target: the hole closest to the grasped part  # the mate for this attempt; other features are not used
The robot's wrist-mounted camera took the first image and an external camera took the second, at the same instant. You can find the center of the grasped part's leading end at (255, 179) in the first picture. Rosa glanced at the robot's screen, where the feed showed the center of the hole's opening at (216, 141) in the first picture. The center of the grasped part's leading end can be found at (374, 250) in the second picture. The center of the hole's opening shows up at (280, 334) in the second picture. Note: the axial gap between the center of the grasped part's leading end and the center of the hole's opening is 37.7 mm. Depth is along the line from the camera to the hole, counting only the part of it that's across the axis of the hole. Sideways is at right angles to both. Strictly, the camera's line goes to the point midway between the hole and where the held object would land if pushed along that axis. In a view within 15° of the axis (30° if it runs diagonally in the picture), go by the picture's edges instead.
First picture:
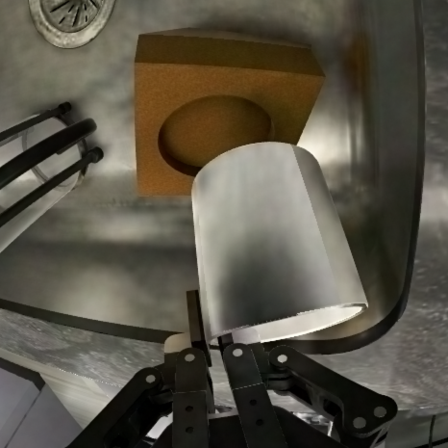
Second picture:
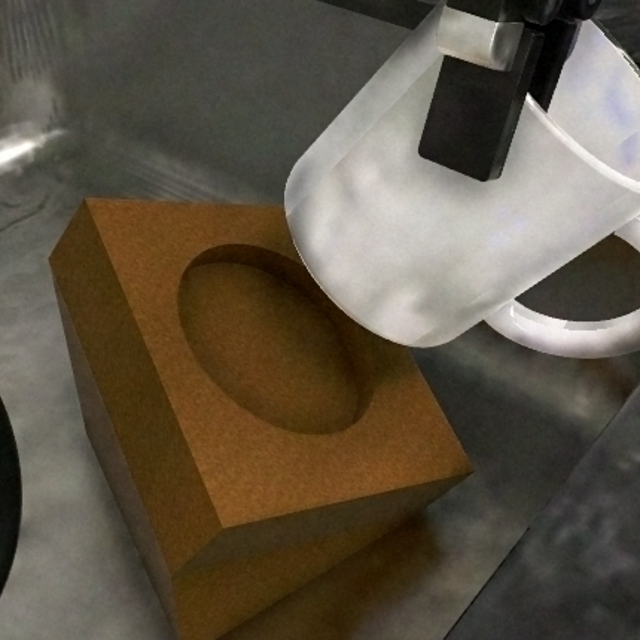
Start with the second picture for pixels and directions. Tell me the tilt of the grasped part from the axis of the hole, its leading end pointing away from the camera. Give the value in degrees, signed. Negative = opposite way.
+1

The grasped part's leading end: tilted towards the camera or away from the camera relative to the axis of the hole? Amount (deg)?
away, 1 degree
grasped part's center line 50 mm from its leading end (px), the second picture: (480, 157)
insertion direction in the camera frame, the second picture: [-0.51, 0.57, 0.64]
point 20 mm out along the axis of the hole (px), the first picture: (220, 164)
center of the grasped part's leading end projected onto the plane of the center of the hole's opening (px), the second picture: (312, 316)

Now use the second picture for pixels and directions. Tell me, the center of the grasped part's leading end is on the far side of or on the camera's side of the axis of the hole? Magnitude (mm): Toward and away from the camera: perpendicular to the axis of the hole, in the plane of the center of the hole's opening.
far side, 19 mm

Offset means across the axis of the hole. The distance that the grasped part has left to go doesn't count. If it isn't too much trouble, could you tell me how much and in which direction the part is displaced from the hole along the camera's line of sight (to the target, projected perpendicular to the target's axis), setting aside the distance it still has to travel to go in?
19 mm away from the camera
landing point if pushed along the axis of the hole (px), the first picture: (245, 135)

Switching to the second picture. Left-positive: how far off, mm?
-4 mm
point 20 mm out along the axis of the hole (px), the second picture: (312, 299)

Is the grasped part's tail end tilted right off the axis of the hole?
yes

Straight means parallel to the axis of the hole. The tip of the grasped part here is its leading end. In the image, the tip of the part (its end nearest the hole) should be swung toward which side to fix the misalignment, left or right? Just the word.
right
